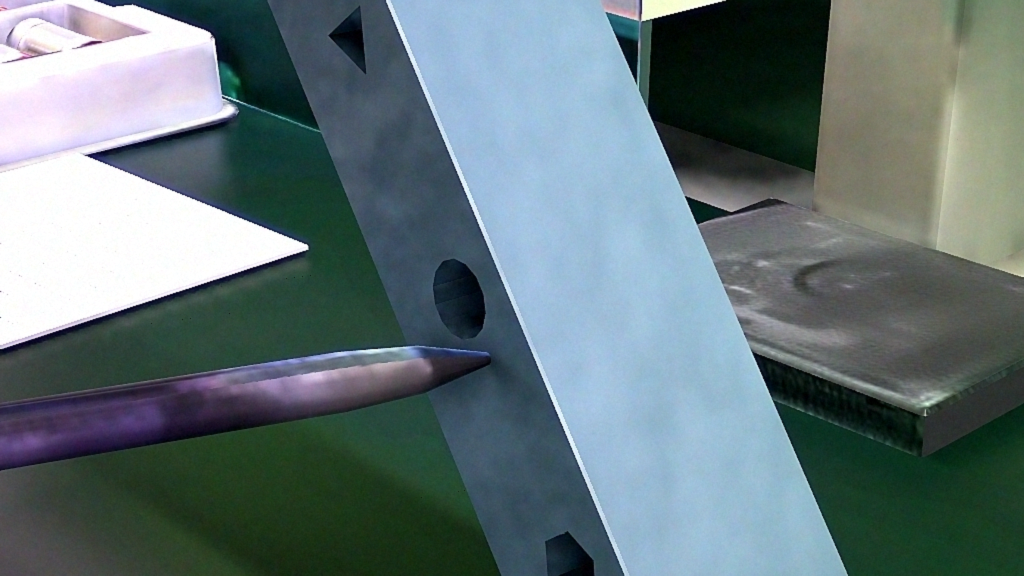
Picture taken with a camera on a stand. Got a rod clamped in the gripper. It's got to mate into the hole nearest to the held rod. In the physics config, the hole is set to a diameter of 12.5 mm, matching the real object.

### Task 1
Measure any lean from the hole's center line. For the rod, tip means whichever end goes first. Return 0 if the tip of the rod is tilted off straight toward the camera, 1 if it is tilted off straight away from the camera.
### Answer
0
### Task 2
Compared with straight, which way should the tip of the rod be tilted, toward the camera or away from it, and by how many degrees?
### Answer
Away from the camera, 2.4°
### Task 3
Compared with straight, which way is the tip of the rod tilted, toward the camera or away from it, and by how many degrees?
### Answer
Toward the camera, 2.4°
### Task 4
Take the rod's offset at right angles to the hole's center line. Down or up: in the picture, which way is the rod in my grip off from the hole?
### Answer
down
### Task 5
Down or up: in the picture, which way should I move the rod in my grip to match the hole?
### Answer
up
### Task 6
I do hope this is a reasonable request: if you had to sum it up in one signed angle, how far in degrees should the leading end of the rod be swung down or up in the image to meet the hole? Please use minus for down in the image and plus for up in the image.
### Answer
+7.2°
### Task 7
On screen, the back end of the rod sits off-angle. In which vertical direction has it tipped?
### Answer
Up
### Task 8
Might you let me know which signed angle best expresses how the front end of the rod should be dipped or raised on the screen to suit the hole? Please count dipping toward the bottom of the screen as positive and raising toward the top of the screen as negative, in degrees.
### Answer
-7.2°
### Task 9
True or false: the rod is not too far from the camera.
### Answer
True
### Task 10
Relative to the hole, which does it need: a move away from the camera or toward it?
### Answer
away
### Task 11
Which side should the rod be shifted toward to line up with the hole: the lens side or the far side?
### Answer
the far side
